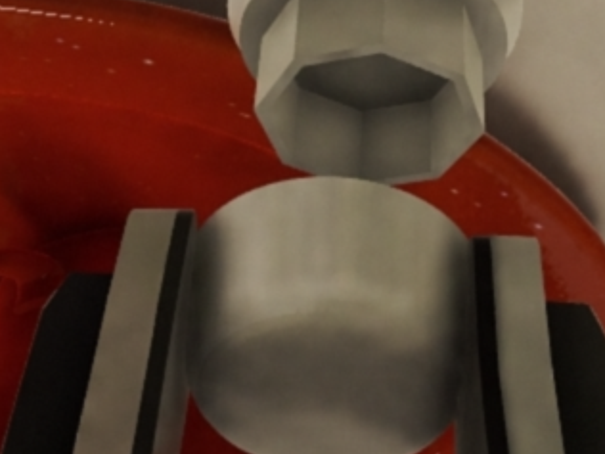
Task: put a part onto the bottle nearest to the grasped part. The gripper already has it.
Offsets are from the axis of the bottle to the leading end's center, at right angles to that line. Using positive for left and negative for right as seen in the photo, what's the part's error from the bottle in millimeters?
+3.3 mm

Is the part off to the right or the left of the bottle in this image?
The left

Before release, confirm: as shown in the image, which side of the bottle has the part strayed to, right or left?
Left

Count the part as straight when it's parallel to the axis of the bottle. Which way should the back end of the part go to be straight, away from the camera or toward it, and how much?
Away from the camera, 9 degrees.

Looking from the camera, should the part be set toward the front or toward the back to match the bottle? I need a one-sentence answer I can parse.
It should be set toward the front.
